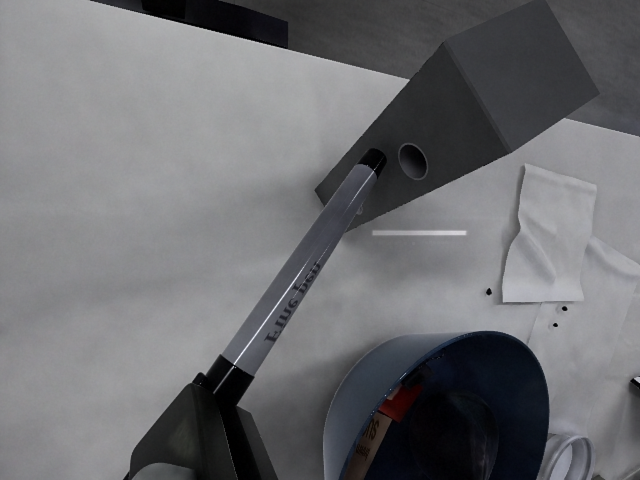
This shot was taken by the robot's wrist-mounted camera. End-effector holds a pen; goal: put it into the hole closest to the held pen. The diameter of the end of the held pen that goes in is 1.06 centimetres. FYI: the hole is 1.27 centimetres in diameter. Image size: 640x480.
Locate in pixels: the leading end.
[376, 156]
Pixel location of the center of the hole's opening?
[412, 161]
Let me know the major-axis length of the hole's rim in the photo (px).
36 px
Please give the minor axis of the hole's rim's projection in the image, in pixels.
24 px
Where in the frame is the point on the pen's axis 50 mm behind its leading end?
[305, 262]
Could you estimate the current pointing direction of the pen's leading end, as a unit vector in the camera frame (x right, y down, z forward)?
[0.52, -0.78, 0.35]
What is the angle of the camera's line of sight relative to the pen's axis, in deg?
52°
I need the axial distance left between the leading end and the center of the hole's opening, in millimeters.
4.4 mm
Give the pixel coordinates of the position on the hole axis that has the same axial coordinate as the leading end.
[403, 167]
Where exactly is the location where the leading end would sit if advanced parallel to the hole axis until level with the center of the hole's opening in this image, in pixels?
[385, 151]
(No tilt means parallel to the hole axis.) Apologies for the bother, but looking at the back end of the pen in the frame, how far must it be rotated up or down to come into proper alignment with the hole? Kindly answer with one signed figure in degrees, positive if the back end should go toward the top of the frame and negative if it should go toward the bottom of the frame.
+22°
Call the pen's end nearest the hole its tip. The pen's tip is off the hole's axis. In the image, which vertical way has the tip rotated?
Up
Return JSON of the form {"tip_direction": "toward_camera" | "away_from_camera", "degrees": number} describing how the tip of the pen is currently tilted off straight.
{"tip_direction": "away_from_camera", "degrees": 7}
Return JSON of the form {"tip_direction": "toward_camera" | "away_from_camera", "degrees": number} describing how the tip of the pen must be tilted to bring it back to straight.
{"tip_direction": "toward_camera", "degrees": 7}
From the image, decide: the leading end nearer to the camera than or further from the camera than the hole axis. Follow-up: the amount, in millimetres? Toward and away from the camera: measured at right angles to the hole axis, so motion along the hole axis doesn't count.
Further, 10.9 mm
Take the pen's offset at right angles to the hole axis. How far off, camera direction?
10.9 mm too far from the camera.
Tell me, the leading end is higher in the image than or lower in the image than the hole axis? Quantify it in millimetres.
Higher, 8.2 mm
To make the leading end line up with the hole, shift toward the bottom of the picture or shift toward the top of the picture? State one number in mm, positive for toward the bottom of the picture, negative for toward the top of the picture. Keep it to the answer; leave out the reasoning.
8.2
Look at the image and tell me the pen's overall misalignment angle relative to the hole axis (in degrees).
23°
